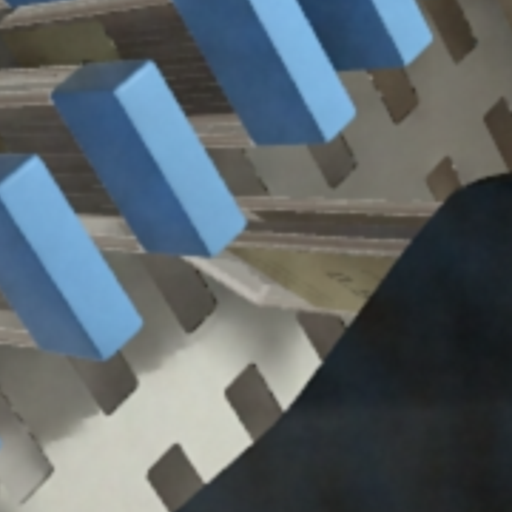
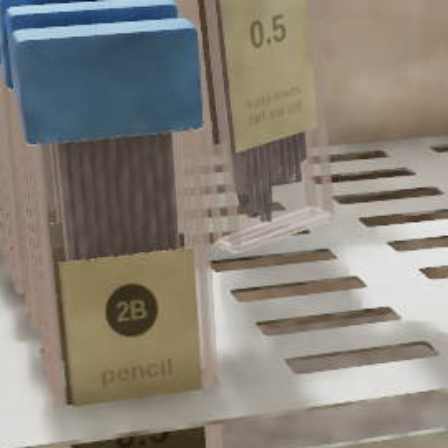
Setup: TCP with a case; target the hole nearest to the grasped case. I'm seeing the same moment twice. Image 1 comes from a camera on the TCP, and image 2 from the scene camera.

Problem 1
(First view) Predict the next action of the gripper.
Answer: Swing the case's tail end 6.3° away from the viewer, pivoting on its leading end. Turn it 23.4° clockwise, as seen from its tail end. Shift the case 2 mm toward the bottom of the picture and 4 mm toward the viewer. Then slide it straight in.
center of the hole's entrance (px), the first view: [168, 262]
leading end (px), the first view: [211, 251]
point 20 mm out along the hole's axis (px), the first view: [278, 271]
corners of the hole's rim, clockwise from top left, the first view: [113, 217], [148, 186], [220, 305], [187, 338]
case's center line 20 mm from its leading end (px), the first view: [309, 258]
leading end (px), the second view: [275, 233]
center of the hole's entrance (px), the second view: [272, 260]
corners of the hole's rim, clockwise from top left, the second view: [205, 261], [328, 248], [340, 259], [214, 272]
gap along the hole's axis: 3 mm
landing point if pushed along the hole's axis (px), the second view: [276, 251]
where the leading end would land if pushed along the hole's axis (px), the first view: [197, 250]
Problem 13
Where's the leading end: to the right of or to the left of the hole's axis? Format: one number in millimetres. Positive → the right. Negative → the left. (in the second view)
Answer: 1
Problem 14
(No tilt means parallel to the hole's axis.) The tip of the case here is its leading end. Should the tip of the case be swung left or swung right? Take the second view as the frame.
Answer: It should be swung left.
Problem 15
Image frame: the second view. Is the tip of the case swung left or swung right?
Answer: It's swung right.
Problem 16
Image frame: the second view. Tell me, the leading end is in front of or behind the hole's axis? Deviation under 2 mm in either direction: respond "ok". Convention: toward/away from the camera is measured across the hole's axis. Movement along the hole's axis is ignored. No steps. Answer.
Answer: behind
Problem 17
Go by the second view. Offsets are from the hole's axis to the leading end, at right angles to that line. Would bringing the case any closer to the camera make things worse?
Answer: No
